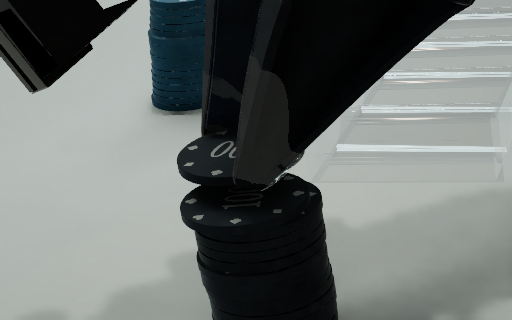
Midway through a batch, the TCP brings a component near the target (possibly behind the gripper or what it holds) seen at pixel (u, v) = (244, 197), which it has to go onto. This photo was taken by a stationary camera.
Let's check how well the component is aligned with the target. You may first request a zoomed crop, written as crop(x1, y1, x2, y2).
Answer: crop(100, 90, 310, 300)
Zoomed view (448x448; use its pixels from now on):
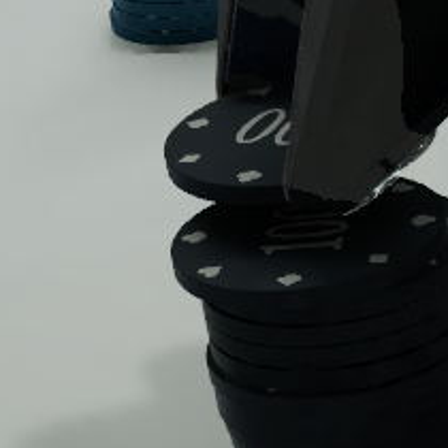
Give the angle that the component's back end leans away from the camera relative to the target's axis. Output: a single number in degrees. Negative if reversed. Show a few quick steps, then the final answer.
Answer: If it were straight, the component would be seen about 68° from end-on
It's seen about 67° from end-on
Its back end leans 68 - 67 = 1° closer to the camera, so its lower end points farther from the camera
=> -1
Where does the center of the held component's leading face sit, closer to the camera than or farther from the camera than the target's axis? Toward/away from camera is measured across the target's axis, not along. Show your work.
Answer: Lower end at [301, 146], target at [307, 228]
Gap along the axis ≈ 7.3 mm
Pushed straight on, it lands at [309, 193]
Its miss has a component of 34.0 px farther from the camera
Scale that way ≈ 2.83 px/mm
Offset = 34.0 / 2.83 = 12.0 mm
=> Farther
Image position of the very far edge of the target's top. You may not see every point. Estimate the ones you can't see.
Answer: [298, 175]
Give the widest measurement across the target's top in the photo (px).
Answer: 279 px
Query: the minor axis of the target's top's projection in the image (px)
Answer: 111 px
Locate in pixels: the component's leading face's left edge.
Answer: [167, 169]
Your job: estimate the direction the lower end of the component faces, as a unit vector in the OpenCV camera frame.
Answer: [0.16, 0.91, 0.39]
